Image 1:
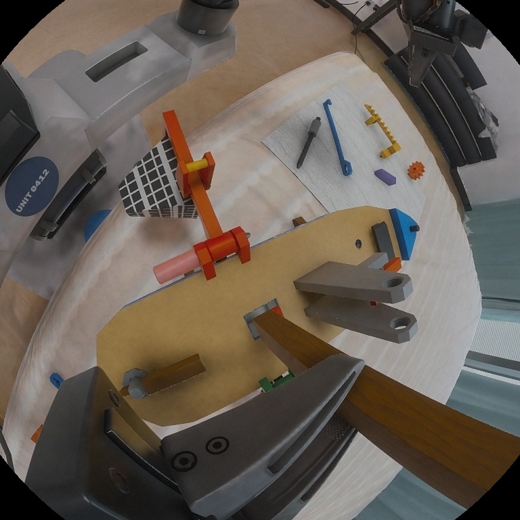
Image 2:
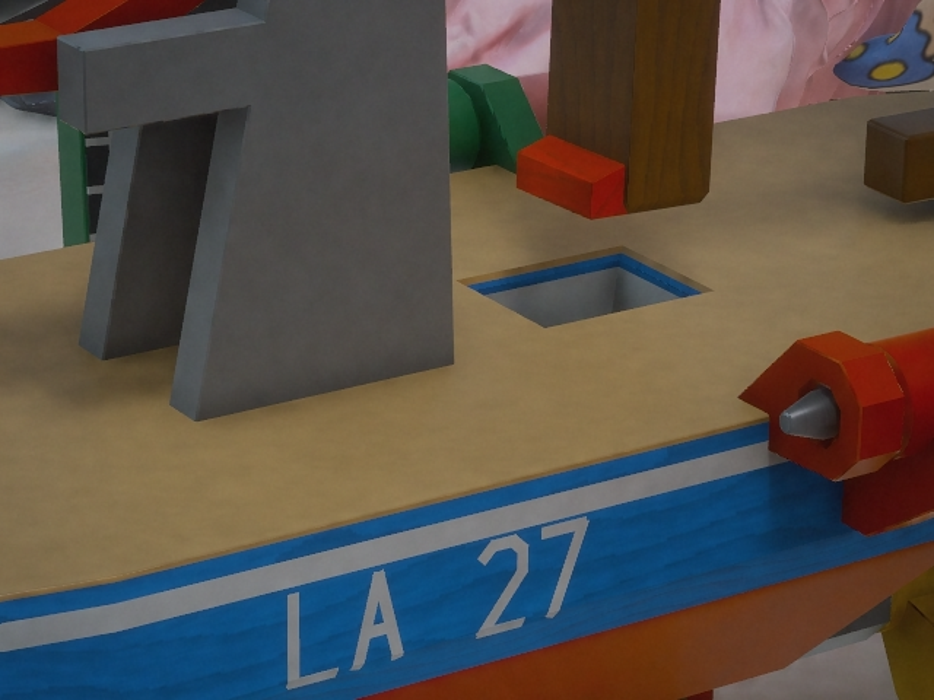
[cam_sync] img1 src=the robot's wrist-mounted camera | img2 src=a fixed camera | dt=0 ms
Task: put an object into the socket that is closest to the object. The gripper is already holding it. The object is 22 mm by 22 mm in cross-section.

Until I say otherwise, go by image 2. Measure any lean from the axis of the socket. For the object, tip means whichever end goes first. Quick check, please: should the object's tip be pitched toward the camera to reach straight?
No
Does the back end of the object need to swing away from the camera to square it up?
No
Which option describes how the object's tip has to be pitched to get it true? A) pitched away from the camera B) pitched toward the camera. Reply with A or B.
A
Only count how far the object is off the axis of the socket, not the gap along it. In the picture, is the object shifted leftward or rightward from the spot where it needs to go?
It's shifted rightward.
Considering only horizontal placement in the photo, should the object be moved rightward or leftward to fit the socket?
It should be moved leftward.
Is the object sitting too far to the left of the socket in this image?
No
